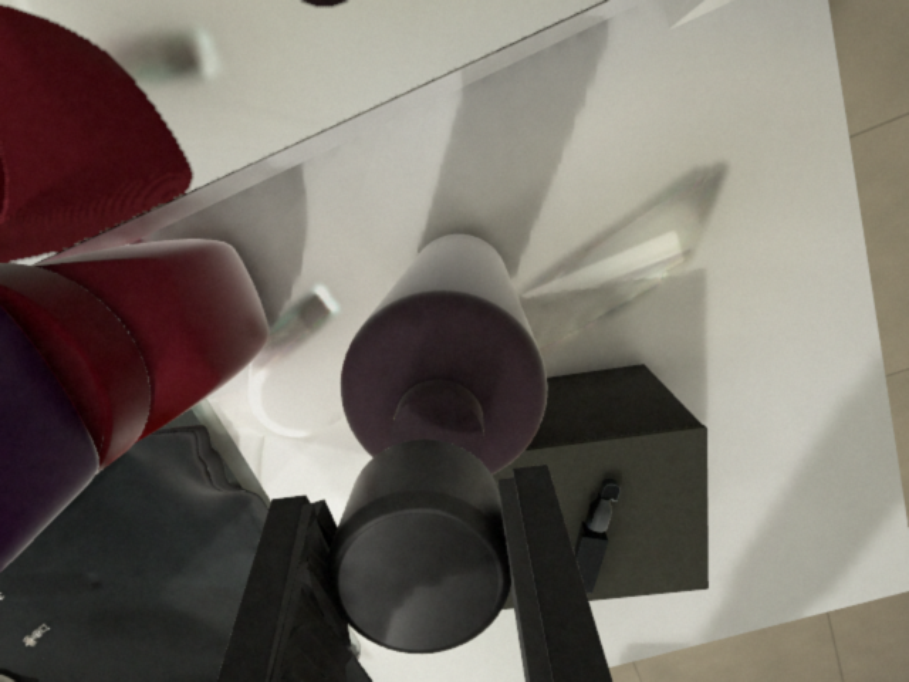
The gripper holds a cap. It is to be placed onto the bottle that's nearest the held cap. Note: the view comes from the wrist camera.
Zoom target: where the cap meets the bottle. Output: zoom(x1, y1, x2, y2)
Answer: zoom(250, 310, 610, 670)
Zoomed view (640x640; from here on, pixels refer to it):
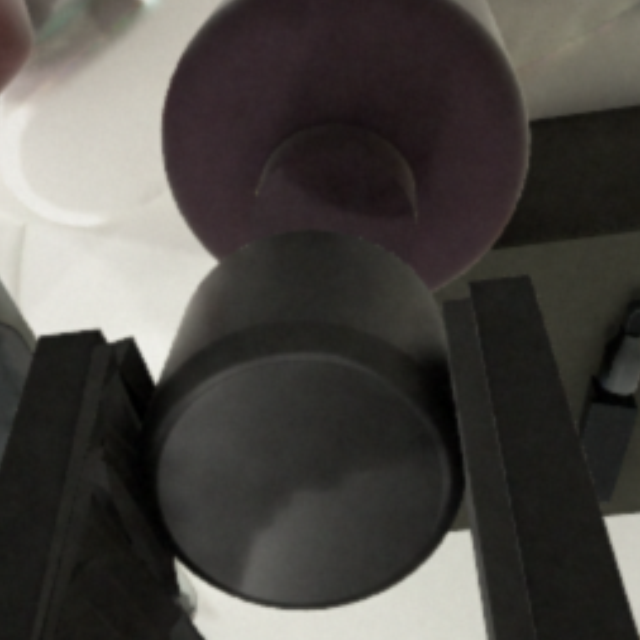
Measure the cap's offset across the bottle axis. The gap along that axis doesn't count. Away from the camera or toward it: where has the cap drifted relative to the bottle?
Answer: Away from it
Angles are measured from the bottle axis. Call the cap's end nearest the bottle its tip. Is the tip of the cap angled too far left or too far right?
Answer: Too far left
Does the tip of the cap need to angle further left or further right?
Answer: Further right
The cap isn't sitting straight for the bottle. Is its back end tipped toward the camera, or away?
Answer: Toward
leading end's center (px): (313, 351)
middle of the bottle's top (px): (332, 229)
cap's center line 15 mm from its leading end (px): (305, 430)
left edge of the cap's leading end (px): (179, 334)
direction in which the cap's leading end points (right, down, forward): [-0.01, -0.23, 0.97]
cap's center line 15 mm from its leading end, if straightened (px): (300, 439)
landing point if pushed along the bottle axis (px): (328, 246)
